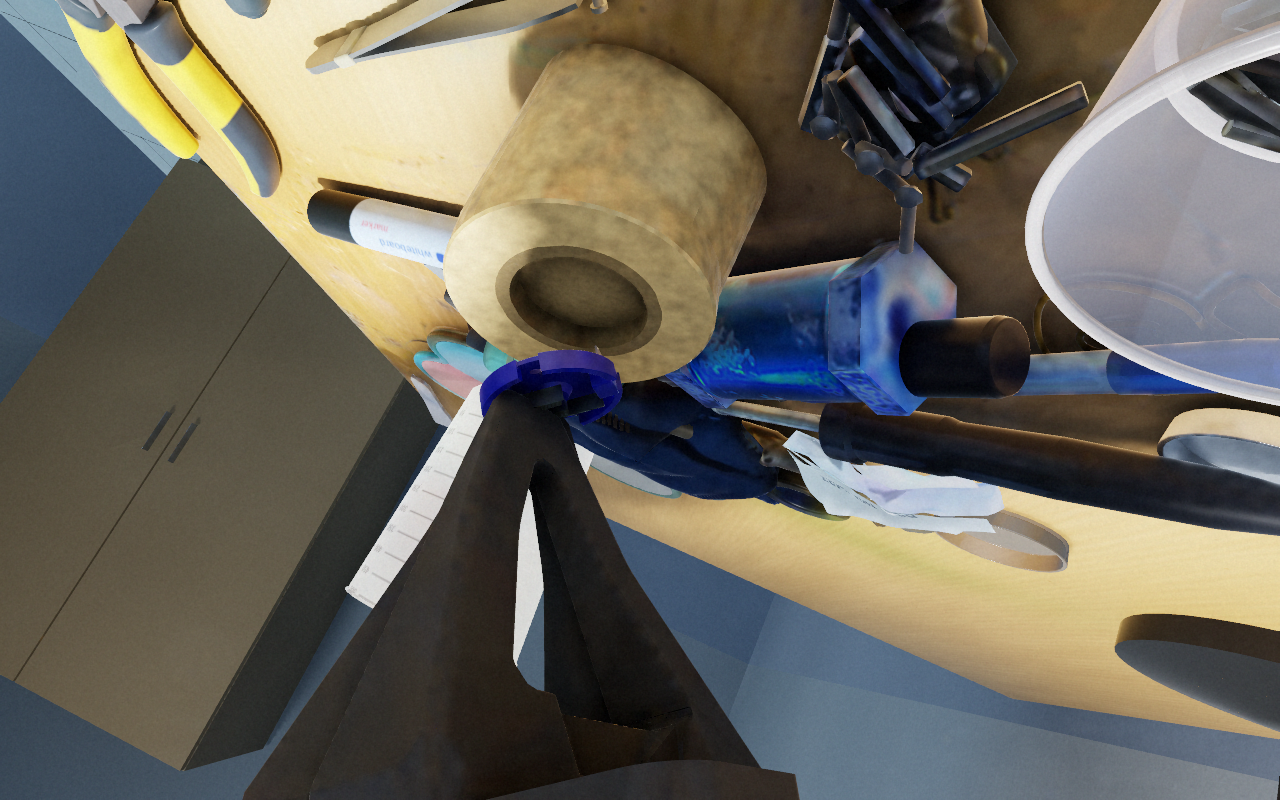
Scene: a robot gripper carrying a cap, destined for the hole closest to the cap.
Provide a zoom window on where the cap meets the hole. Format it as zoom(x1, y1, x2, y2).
zoom(410, 160, 710, 460)
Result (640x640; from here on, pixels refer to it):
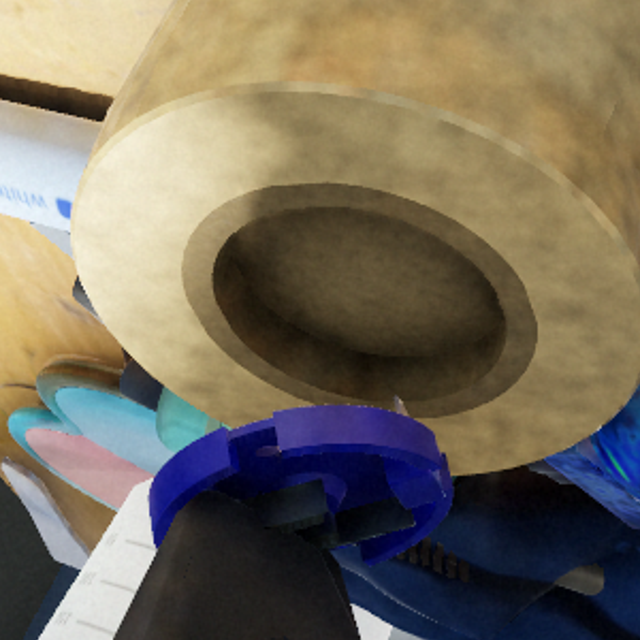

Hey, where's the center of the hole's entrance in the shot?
[359, 311]

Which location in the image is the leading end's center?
[290, 436]

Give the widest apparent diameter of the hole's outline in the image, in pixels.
301 px

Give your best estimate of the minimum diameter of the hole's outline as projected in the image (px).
185 px

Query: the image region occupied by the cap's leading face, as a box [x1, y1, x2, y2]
[172, 394, 407, 477]

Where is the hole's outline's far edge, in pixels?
[335, 394]

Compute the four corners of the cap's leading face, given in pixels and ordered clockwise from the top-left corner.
[172, 461], [397, 394], [407, 411], [187, 477]

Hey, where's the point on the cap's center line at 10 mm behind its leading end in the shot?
[307, 532]

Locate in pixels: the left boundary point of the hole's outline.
[212, 269]

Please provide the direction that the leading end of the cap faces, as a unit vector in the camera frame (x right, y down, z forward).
[-0.21, -0.88, 0.43]

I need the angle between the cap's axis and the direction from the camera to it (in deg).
61°

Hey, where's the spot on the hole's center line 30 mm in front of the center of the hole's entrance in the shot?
[290, 569]

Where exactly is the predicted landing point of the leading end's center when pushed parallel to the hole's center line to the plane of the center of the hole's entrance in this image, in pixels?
[330, 292]

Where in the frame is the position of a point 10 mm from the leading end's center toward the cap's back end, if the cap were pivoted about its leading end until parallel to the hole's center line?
[265, 527]

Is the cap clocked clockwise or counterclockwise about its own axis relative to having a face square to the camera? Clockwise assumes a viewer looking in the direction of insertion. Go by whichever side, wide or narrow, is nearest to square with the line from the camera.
counterclockwise

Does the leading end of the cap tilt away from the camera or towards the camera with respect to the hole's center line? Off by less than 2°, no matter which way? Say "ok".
ok

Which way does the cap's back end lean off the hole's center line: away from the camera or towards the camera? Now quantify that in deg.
away, 1°

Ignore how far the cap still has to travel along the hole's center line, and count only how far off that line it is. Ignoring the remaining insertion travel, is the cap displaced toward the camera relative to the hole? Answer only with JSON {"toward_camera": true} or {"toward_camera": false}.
{"toward_camera": true}

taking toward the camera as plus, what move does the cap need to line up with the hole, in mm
-1.7 mm

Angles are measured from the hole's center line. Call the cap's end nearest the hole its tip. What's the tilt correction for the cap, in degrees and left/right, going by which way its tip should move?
22° right

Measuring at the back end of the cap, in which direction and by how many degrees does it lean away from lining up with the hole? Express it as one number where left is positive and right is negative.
-22°
